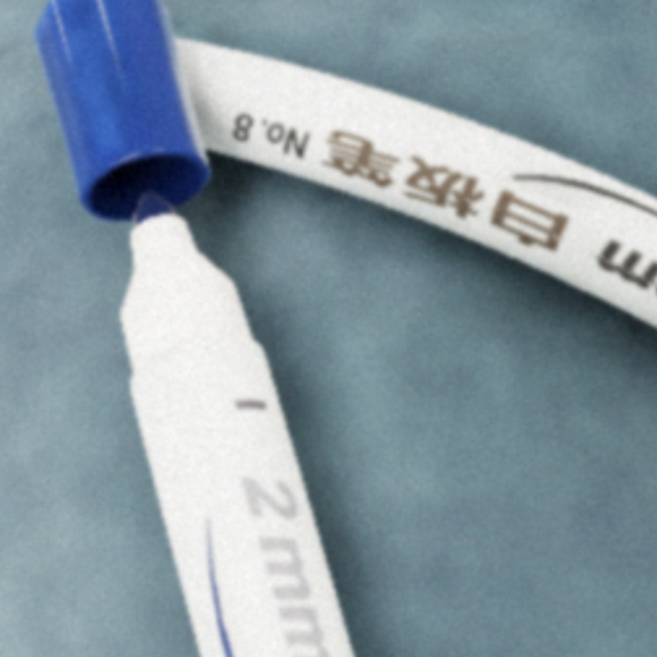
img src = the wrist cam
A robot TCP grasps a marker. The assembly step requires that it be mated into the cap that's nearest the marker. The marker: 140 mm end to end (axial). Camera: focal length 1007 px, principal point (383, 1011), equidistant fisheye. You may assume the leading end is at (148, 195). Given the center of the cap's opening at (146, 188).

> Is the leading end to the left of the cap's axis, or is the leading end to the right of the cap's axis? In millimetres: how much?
0.0 mm
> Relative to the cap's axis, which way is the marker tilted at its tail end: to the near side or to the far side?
Near side
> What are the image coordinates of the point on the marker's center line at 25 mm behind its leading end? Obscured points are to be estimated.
(194, 361)
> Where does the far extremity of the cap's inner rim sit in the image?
(153, 214)
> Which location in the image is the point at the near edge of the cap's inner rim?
(138, 159)
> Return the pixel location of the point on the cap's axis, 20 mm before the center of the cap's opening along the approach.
(184, 326)
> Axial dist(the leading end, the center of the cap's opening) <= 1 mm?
Yes
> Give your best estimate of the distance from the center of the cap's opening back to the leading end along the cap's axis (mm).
0.1
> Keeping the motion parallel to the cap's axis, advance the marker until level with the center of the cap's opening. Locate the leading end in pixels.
(148, 195)
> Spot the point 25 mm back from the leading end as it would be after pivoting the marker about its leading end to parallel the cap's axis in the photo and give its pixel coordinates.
(196, 370)
